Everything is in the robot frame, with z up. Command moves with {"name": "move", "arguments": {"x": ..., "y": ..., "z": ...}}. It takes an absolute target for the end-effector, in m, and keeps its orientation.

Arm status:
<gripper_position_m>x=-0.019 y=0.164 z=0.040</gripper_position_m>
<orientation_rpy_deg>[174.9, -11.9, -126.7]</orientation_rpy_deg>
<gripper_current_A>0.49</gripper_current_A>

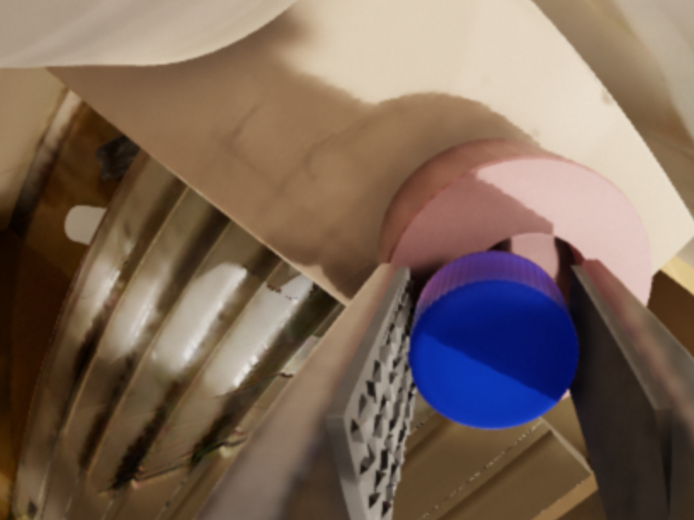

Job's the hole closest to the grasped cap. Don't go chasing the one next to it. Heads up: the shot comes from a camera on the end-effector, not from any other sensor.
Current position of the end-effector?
x=-0.019 y=0.164 z=0.040
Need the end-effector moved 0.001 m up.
{"name": "move", "arguments": {"x": -0.019, "y": 0.164, "z": 0.041}}
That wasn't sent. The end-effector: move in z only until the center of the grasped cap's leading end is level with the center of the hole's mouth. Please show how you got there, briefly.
Now at x=-0.019 y=0.164 z=0.040
Move by x=0.000 y=0.000 z=-0.006
x: -0.019 + 0.000 = -0.019
y: 0.164 + 0.000 = 0.164
z: 0.040 - 0.006 = 0.034
Answer: {"name": "move", "arguments": {"x": -0.019, "y": 0.164, "z": 0.034}}
